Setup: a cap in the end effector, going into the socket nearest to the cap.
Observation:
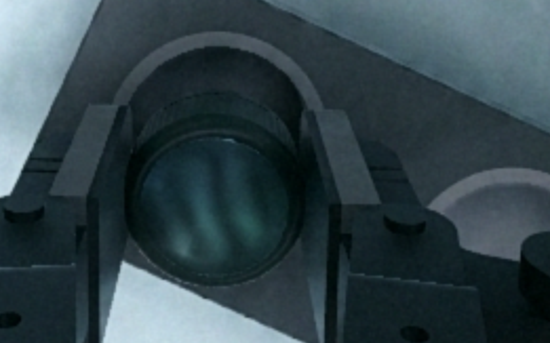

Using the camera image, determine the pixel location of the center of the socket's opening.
[217, 143]
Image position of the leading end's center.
[215, 166]
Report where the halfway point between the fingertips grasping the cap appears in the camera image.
[215, 179]
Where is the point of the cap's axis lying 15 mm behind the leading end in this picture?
[214, 206]
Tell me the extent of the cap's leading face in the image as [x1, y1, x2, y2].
[132, 87, 298, 243]
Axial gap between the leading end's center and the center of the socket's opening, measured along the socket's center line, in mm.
Can't tell exactly when looking along the axis: probably 0 to 15 mm. A look from the side would settle it.
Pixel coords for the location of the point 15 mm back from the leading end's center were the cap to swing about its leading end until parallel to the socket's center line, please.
[221, 192]
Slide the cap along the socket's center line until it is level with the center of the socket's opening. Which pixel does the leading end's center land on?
[214, 161]
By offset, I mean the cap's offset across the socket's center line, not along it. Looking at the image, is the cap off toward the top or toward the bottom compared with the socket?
It's off toward the bottom of the image.
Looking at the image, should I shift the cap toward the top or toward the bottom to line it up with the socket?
Shift it toward the top of the image.
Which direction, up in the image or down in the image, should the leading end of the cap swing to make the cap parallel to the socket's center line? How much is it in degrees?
down, 8°
